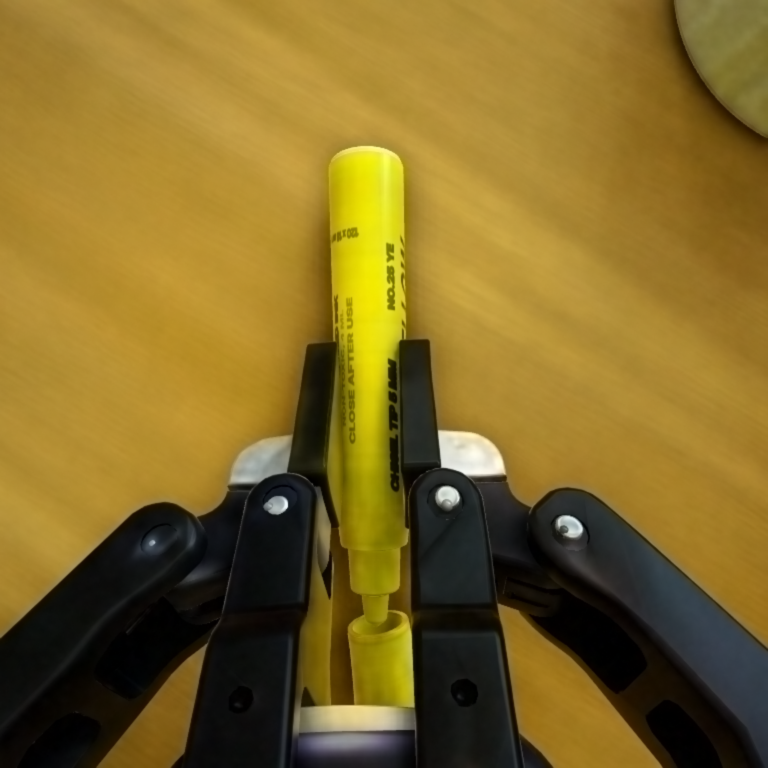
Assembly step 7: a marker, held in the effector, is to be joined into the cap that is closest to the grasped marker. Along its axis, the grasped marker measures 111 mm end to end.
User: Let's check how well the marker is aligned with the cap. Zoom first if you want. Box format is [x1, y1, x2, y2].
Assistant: [260, 470, 490, 700]
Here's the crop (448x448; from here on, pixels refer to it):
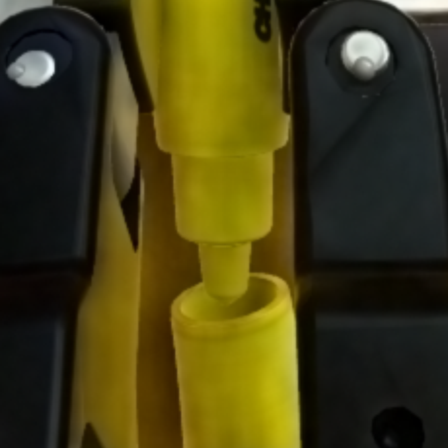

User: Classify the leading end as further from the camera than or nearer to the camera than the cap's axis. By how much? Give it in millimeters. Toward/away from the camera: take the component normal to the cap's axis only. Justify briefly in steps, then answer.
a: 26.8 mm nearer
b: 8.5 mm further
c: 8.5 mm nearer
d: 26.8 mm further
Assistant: Leading end at (226, 307), cap at (229, 298)
Gap along the axis ≈ 2.5 mm
Pushed straight in, it lands at (229, 328)
Its miss has a component of 29.5 px nearer to the camera
Scale that way ≈ 3.49 px/mm
Offset = 29.5 / 3.49 = 8.5 mm
So: c

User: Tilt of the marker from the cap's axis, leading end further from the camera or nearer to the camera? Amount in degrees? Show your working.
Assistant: If it were straight, the marker would be seen about 67° from end-on
It's seen about 69° from end-on
Its back end leans 69 - 67 = 2° further from the camera, so its leading end points nearer to the camera
So: 2 degrees nearer

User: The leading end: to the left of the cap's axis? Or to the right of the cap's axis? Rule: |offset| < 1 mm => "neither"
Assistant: neither

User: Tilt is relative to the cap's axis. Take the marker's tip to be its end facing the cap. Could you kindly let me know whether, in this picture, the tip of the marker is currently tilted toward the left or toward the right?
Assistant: The tip is tilted toward the left.

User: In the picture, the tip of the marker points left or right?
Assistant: left

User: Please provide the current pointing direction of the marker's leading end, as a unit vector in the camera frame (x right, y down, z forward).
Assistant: [0.02, 1.00, -0.07]

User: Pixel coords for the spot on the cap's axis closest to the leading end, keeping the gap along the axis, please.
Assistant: (226, 278)

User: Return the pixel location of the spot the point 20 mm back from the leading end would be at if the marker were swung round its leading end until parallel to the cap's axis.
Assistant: (198, 138)

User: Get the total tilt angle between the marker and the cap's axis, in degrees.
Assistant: 8
